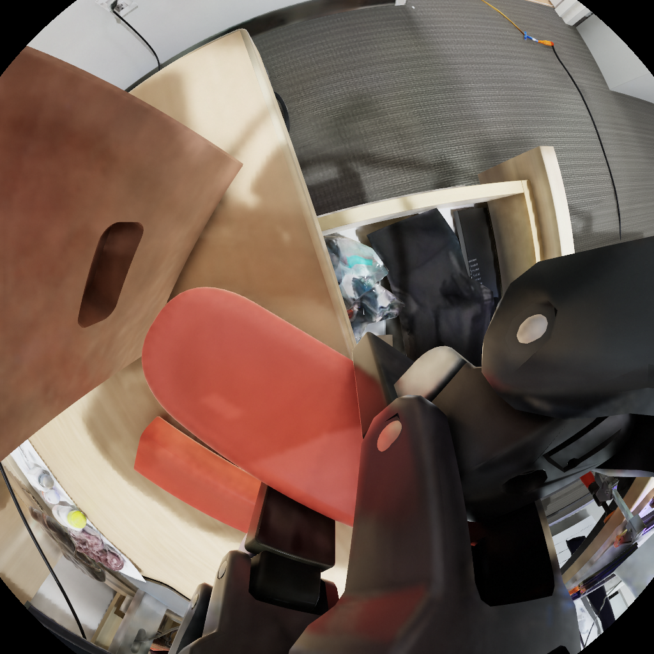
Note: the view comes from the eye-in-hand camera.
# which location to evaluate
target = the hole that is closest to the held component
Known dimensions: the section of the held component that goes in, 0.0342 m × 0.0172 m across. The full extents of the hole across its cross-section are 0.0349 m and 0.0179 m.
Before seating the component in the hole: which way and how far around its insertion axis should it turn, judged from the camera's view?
counterclockwise 26°
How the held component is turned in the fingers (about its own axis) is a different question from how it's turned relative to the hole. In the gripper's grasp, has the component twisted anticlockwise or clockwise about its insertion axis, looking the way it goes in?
Clockwise
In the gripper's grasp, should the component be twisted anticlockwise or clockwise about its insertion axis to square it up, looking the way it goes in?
Anticlockwise
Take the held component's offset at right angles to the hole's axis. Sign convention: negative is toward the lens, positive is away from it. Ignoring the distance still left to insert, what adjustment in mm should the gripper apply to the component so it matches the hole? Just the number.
2
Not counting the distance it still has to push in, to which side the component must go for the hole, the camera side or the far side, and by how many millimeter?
To the far side, 2 mm.
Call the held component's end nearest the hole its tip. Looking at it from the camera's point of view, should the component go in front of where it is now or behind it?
behind
